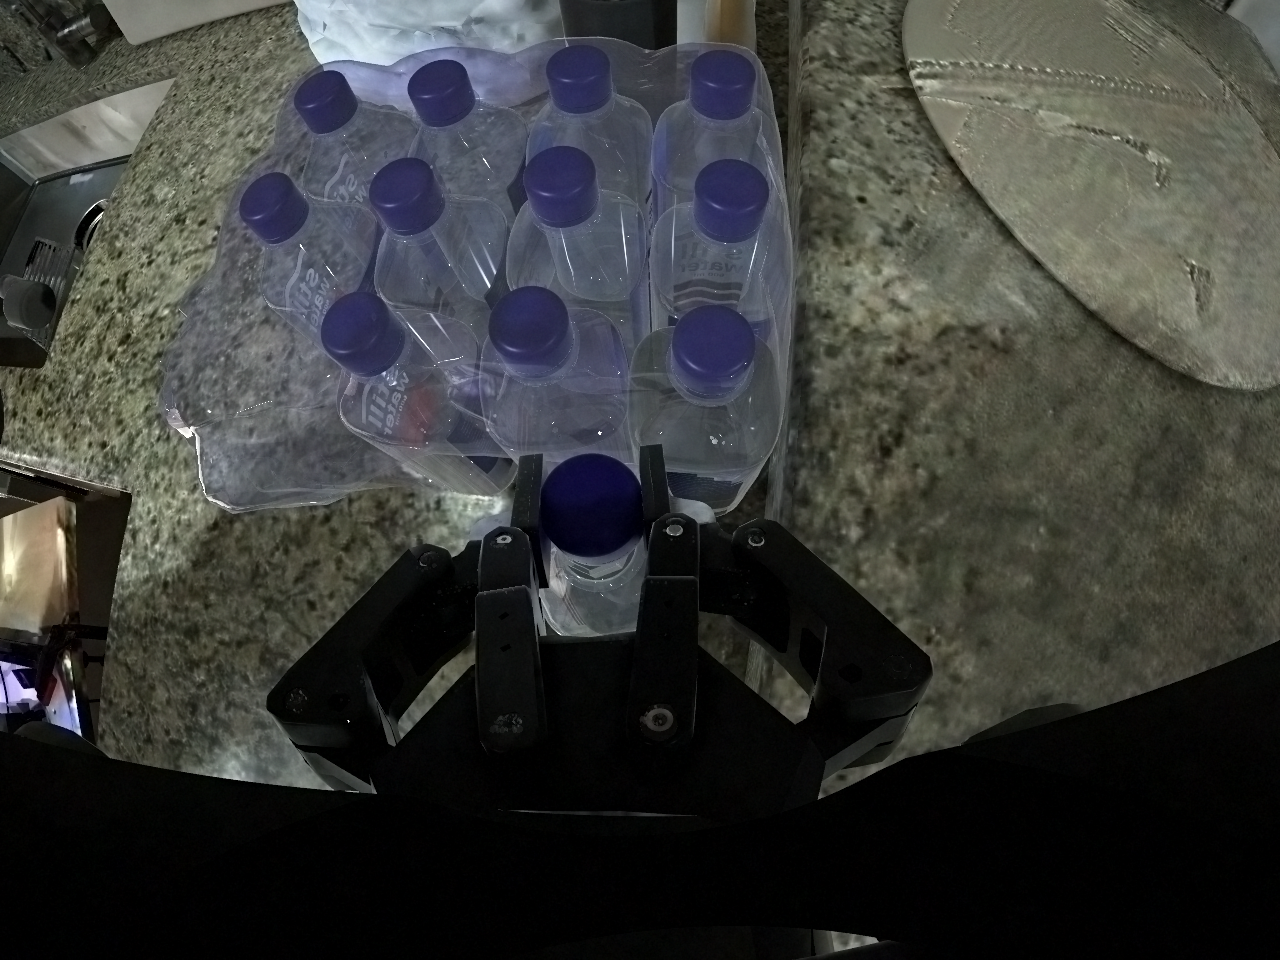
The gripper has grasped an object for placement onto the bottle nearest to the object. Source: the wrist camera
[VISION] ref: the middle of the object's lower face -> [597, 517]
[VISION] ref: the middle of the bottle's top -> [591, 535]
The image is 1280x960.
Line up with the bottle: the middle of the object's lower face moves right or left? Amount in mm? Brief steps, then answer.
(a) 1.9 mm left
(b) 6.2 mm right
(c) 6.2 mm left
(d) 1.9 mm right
Leading end at [597, 517], bottle at [591, 535]
Gap along the axis ≈ 3.8 mm
Pushed straight on, it lands at [598, 519]
Its miss has a component of 6.4 px right
Scale that way ≈ 3.29 px/mm
Offset = 6.4 / 3.29 = 1.9 mm
Answer: a
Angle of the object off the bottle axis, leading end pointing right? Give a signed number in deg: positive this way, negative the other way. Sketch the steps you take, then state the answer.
Leading end at [597, 517]
20 mm back along its center line: [589, 501]
If it were straight, that would be at [590, 506]
The difference has a component of 0.8 px left
At about 3.72 px/mm, that's 0.8 / 3.72 = 0.2 mm
Its top leans asin(0.2 / 20) = 1° that way, so its leading end points right
Answer: +1
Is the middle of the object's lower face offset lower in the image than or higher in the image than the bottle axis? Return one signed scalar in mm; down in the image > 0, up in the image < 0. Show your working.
Leading end at [597, 517], bottle at [591, 535]
Gap along the axis ≈ 3.8 mm
Pushed straight on, it lands at [598, 519]
Its miss has a component of 16.1 px up in the image
Scale that way ≈ 3.28 px/mm
Offset = 16.1 / 3.28 = 4.9 mm
Answer: -4.9
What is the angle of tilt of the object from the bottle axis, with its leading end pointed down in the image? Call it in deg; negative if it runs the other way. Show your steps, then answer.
Leading end at [597, 517]
20 mm back along its center line: [589, 501]
If it were straight, that would be at [590, 506]
The difference has a component of 4.7 px up in the image
At about 3.69 px/mm, that's 4.7 / 3.69 = 1.3 mm
Its top leans asin(1.3 / 20) = 4° that way, so its leading end points down in the image
Answer: +4
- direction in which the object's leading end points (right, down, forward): [0.04, 0.27, 0.96]
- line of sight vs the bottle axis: 9°
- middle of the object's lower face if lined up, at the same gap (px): [590, 533]
